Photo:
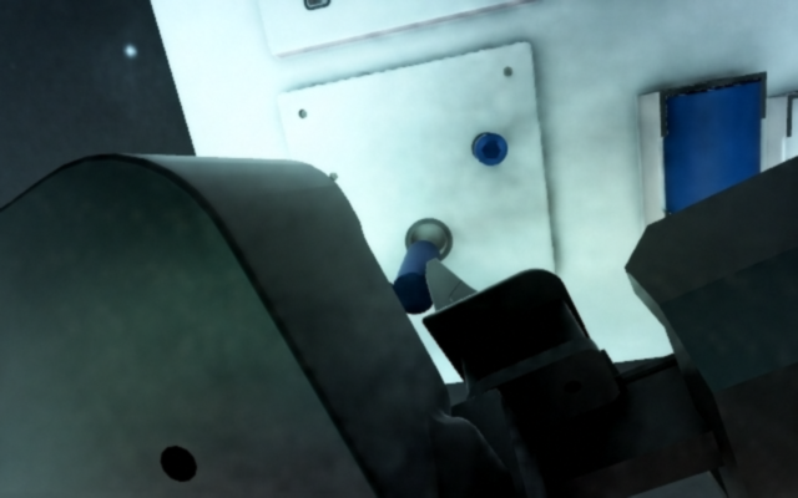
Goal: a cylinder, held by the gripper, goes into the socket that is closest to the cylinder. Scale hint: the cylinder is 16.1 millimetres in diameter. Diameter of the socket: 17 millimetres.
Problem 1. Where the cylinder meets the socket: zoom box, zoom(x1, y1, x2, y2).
zoom(350, 190, 480, 320)
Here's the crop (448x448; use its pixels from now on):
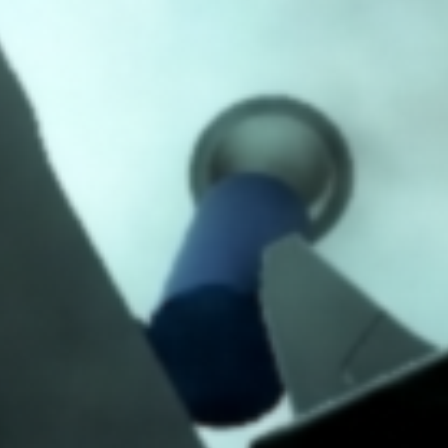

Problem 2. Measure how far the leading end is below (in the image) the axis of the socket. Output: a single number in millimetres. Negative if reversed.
6.6

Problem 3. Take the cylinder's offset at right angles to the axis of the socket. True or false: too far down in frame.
True

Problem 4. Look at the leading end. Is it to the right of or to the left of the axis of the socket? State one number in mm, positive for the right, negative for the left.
-2.4

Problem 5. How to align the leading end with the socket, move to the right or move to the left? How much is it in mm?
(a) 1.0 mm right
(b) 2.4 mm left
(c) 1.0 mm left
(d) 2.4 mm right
d

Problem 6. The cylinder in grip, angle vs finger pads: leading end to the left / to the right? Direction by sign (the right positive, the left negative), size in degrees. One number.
0.0

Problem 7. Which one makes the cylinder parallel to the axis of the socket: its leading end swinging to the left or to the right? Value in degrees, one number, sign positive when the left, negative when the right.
3.0

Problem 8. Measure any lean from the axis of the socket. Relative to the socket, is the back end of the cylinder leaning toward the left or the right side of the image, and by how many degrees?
Toward the left side, 3.0 degrees
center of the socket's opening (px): (270, 176)
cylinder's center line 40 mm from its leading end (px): (225, 329)
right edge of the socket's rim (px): (335, 177)
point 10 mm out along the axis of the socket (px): (270, 195)
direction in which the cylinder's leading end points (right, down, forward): [0.12, -0.26, 0.96]

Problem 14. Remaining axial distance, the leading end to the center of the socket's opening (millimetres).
Unclear when looking along the axis: probably 0 to 16 mm. A side view would settle it.
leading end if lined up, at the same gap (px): (270, 182)
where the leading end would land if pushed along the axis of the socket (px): (252, 223)
